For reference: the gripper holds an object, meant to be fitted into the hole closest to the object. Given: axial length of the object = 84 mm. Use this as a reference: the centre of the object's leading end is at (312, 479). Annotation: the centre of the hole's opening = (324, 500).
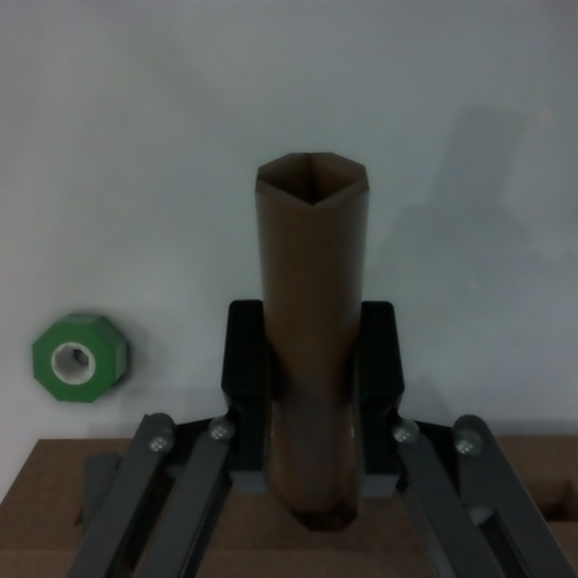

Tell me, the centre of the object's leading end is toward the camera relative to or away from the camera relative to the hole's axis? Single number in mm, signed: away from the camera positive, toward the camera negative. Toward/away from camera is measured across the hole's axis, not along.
1.8
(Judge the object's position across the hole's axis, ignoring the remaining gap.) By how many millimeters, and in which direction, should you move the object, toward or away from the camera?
1.8 mm toward the camera
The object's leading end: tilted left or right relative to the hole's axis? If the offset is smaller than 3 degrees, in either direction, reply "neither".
neither
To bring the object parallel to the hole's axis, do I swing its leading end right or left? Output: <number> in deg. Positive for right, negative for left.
0.6
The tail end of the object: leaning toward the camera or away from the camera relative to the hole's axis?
Toward
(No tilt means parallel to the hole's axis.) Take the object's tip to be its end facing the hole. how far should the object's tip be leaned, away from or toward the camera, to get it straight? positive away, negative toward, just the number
-10.8°
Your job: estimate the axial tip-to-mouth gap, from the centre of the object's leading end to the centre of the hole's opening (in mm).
5.4 mm
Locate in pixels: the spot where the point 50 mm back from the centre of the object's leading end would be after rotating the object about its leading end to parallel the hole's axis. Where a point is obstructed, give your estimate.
(309, 307)
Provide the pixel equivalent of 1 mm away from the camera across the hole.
3.3
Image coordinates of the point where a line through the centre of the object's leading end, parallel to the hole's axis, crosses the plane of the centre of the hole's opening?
(312, 495)
